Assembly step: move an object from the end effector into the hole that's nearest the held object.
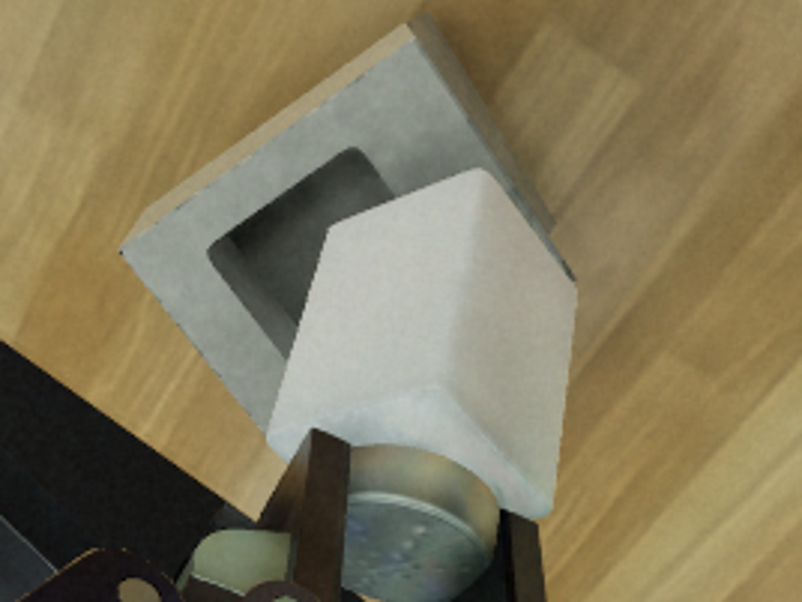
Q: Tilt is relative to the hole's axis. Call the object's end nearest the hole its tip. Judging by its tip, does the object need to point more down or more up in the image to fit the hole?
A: down
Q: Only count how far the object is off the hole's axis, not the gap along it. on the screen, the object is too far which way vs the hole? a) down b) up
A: b
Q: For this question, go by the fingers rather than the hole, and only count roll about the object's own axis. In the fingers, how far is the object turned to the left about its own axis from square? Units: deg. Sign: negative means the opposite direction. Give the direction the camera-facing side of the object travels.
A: -29.9
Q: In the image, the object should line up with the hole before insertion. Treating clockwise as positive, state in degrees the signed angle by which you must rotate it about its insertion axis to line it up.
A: -2.3°
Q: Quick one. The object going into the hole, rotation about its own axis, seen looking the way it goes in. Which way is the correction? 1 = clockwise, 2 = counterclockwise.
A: 2
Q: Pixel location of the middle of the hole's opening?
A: (334, 273)
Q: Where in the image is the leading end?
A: (454, 257)
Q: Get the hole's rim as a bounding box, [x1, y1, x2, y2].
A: [201, 141, 465, 397]
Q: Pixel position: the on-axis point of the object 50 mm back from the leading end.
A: (409, 475)
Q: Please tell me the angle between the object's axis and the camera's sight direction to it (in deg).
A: 45.5°
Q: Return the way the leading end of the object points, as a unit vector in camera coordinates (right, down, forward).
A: [0.18, -0.75, 0.63]
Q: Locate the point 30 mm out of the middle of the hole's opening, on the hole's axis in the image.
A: (333, 316)
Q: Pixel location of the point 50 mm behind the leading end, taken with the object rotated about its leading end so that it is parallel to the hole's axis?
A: (483, 339)
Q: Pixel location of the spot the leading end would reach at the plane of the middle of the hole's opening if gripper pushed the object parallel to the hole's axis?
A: (446, 235)
